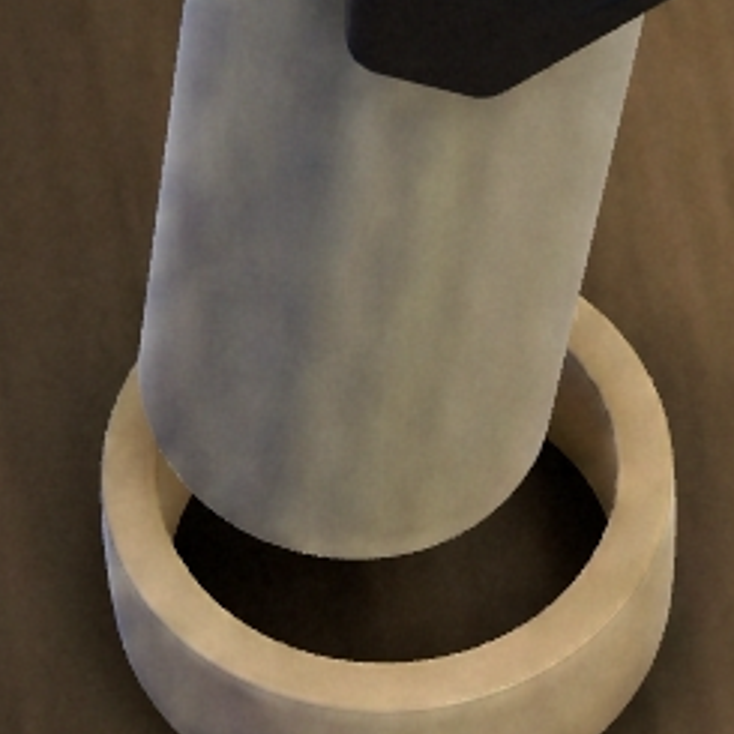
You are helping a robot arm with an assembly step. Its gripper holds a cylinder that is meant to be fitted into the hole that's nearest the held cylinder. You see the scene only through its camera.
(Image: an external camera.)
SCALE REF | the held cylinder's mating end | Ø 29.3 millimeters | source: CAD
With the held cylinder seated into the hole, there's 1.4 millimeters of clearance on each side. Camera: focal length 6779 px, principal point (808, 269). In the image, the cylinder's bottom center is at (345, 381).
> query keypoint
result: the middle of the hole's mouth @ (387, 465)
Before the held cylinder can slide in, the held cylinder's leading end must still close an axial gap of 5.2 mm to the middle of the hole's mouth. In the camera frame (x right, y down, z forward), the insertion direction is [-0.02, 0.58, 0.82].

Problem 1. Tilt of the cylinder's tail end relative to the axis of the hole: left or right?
Right
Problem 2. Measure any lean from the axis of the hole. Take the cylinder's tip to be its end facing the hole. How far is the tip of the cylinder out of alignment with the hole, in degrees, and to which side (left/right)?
7 degrees, left
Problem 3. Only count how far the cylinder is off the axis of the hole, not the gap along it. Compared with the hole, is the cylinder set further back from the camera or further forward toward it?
Further back
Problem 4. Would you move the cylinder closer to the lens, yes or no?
Yes
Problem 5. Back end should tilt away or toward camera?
away
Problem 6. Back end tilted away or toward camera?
toward
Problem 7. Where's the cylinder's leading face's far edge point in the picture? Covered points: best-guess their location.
(337, 204)
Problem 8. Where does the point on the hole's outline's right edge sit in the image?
(618, 452)
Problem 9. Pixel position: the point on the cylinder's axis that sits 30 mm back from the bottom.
(388, 153)
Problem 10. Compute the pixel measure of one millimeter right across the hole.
14.1
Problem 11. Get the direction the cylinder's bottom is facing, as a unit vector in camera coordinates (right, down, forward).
[-0.15, 0.52, 0.84]
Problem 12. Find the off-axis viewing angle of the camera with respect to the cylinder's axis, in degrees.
31 deg
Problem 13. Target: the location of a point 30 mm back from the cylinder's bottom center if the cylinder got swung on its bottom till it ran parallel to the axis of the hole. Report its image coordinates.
(330, 129)
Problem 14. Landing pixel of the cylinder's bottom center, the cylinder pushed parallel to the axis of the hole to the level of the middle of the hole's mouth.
(348, 422)
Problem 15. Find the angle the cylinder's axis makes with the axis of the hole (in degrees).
8 deg
